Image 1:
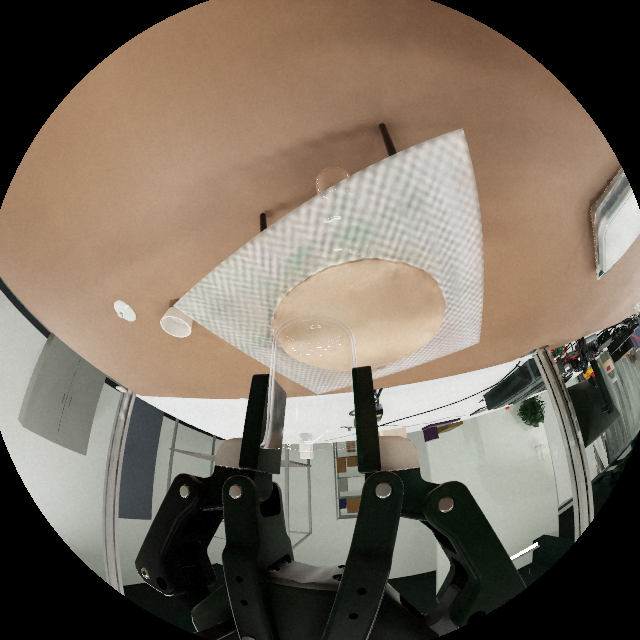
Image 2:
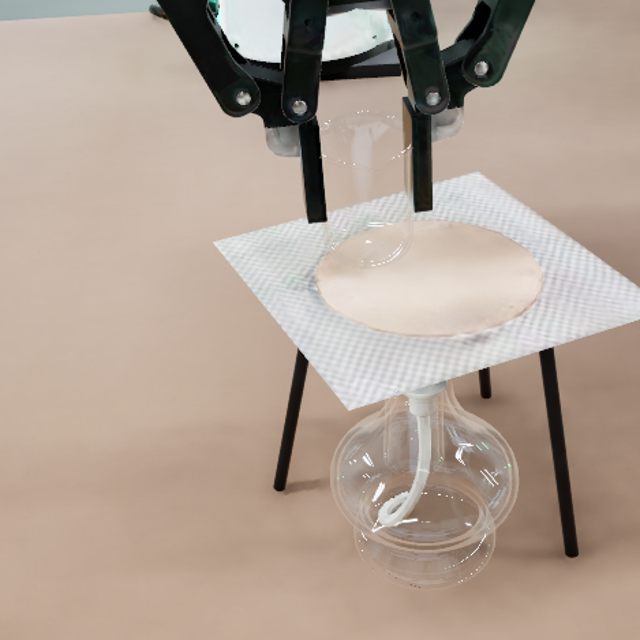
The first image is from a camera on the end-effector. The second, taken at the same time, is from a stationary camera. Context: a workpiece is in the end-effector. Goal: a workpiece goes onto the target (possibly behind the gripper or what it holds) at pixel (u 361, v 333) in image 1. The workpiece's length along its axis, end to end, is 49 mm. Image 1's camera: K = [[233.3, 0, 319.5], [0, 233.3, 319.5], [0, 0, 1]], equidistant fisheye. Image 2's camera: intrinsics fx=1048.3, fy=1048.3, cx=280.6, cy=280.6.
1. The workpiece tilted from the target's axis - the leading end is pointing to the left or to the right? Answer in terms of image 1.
right
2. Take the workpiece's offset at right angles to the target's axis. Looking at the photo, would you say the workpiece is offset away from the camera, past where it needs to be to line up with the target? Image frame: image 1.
No
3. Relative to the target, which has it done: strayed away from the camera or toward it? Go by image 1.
toward
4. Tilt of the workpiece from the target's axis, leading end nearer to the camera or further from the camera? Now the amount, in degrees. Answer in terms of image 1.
nearer, 6°
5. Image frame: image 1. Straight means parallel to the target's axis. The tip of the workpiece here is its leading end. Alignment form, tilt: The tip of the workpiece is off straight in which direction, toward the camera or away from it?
The tip is off straight by 6° toward the camera.
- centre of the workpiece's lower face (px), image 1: (313,331)
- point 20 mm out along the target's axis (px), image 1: (367,370)
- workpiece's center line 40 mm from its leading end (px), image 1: (313,425)
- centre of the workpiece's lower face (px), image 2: (368,248)
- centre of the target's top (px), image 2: (427,270)
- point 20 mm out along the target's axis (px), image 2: (428,223)
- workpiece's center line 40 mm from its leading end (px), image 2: (364,158)
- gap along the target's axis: 4 mm
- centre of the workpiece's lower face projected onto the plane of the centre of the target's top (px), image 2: (369,257)
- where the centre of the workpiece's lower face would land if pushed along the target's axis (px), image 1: (313,323)
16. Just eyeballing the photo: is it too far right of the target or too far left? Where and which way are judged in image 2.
It's too far left.
